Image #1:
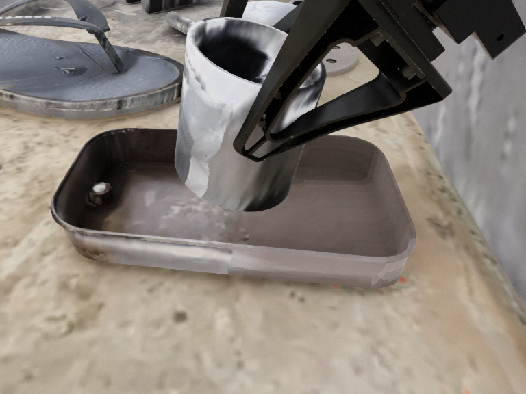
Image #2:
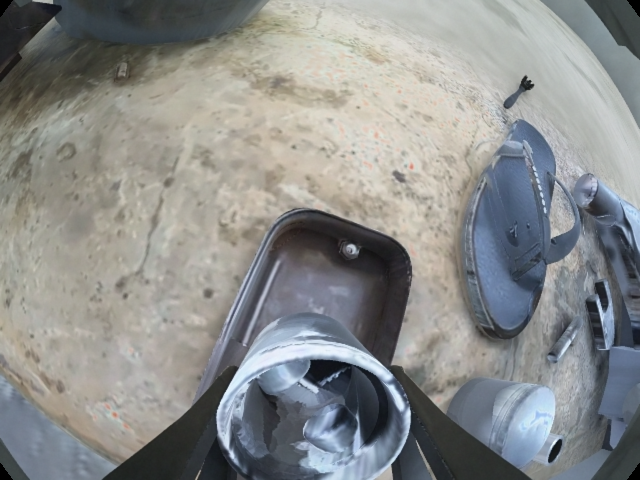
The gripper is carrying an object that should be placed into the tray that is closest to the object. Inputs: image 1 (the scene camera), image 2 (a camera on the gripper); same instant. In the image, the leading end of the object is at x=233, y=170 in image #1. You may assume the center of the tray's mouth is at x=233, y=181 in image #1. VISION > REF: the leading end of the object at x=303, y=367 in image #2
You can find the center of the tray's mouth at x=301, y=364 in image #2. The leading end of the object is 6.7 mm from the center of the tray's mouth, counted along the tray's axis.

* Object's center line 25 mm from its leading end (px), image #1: x=245, y=130
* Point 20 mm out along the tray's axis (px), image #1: x=233, y=148
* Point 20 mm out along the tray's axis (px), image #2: x=306, y=373
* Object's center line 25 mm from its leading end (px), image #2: x=300, y=389
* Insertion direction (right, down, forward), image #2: [-0.17, 0.26, 0.95]
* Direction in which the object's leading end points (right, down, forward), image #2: [-0.02, 0.08, 1.00]
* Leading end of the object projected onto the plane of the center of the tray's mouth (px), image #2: x=301, y=364
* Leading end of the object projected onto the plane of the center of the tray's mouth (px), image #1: x=233, y=181
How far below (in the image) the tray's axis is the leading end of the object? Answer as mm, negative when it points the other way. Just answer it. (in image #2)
-0.2
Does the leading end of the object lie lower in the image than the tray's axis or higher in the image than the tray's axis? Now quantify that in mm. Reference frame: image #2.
0.2 mm higher
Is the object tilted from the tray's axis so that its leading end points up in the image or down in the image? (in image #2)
Up
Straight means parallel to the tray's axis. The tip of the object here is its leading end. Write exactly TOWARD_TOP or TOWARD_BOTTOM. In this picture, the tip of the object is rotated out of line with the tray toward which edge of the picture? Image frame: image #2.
TOWARD_TOP
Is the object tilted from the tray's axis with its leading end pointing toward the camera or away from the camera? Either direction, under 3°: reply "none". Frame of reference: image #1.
Away
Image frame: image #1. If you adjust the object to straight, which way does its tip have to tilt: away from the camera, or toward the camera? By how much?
Toward the camera, 6 degrees
